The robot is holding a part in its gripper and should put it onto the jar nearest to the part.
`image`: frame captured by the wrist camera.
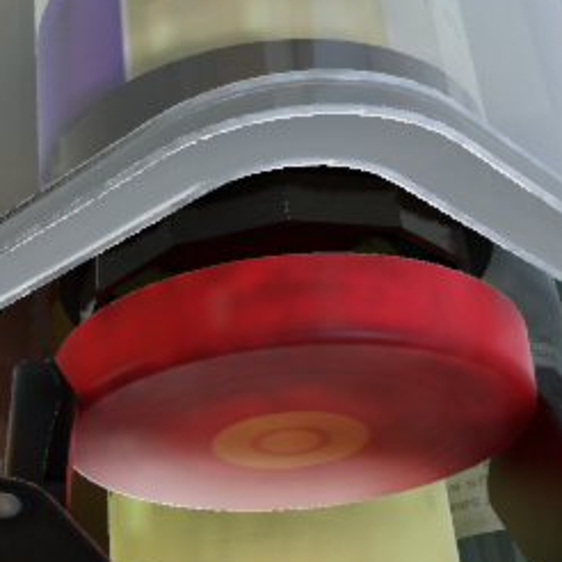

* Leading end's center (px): (282, 367)
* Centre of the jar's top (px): (277, 327)
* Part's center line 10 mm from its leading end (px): (289, 434)
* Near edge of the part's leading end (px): (269, 253)
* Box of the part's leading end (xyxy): [52, 250, 525, 449]
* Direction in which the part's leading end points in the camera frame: [-0.01, -0.90, 0.44]
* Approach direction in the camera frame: [-0.02, -0.89, 0.45]
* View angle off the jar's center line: 64 degrees
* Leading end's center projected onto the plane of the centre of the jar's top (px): (275, 308)
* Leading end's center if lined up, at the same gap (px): (283, 385)
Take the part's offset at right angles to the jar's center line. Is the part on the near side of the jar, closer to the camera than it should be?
Yes
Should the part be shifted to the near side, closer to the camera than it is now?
No
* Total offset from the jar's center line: 6 mm
